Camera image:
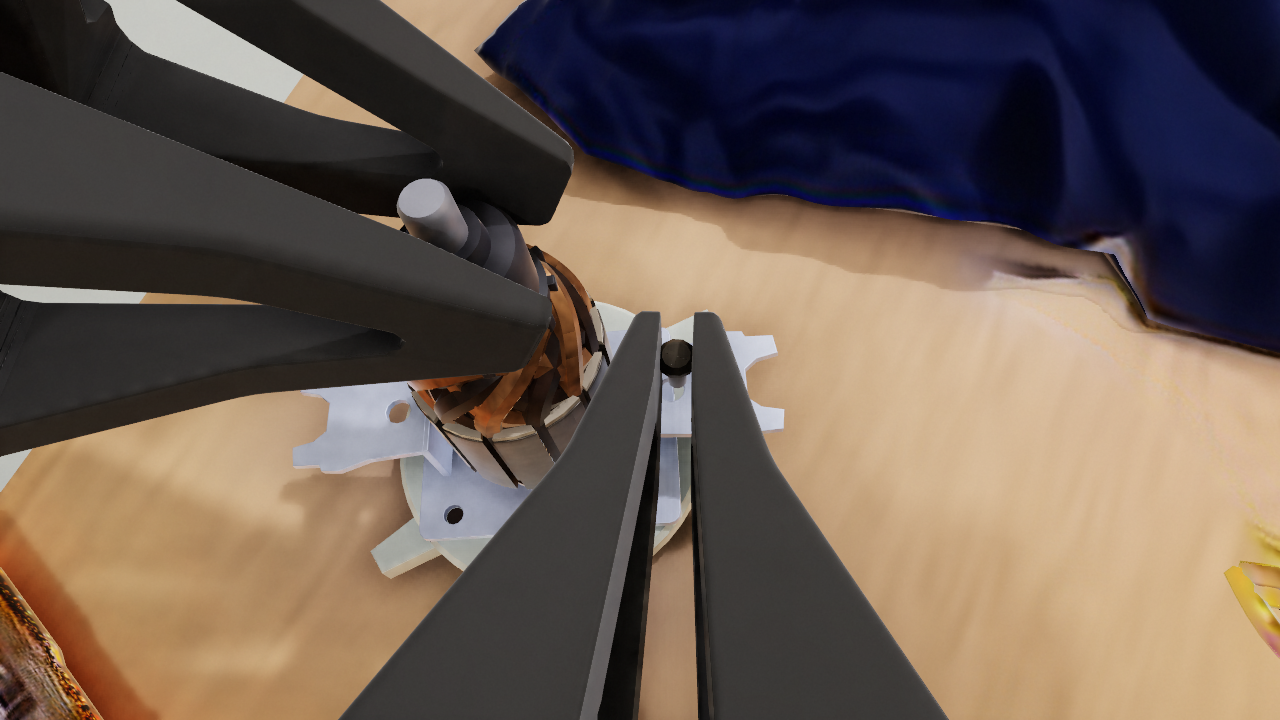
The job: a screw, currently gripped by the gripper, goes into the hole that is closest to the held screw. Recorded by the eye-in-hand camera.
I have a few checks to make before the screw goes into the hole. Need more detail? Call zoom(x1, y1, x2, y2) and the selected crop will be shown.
zoom(610, 290, 780, 460)
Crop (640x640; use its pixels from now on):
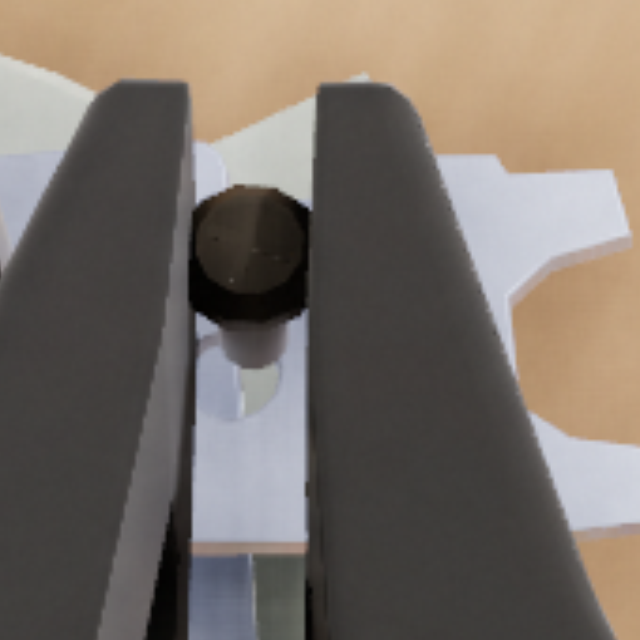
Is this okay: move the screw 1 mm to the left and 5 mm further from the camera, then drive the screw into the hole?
Not yet. Tilt the screw's top 3° to the left and 4° further from the camera, pivoting on its lower end. Then make that move, and slide it straight in.
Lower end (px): (254, 341)
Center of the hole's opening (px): (230, 373)
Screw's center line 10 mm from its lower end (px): (249, 242)
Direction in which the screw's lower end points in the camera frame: [0.06, 0.38, 0.92]
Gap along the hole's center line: 13 mm
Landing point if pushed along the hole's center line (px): (276, 465)
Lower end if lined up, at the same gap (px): (204, 243)
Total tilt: 5°
